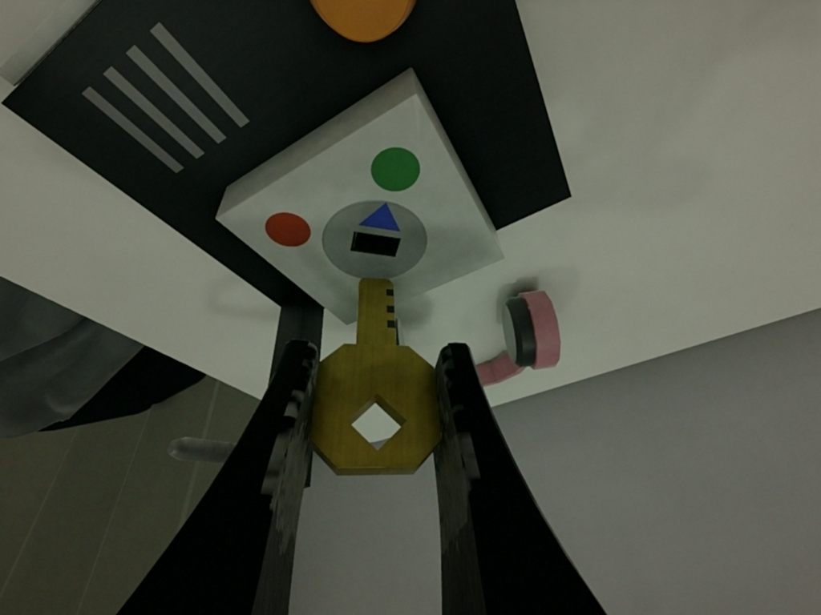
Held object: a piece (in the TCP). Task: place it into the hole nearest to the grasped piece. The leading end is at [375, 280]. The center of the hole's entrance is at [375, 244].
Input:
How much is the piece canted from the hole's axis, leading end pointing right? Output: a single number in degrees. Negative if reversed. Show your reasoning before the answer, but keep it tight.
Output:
Leading end at [375, 280]
50 mm back along its center line: [376, 452]
If it were straight, that would be at [380, 452]
The difference has a component of 3.8 px left
At about 4.74 px/mm, that's 3.8 / 4.74 = 0.8 mm
Its tail end leans asin(0.8 / 50) = 1° that way, so its leading end points right
Answer: 1
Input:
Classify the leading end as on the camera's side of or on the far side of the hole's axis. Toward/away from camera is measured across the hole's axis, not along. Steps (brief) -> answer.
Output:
Leading end at [375, 280], hole at [375, 244]
Gap along the axis ≈ 6.5 mm
Pushed straight in, it lands at [375, 264]
Its miss has a component of 19.8 px away from the camera
Scale that way ≈ 2.5 px/mm
Offset = 19.8 / 2.5 = 7.9 mm
Answer: far side
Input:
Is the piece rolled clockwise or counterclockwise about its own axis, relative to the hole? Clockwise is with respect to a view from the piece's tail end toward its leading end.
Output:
counterclockwise
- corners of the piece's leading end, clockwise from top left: [360, 275], [391, 277], [390, 284], [359, 282]
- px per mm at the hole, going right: 3.5
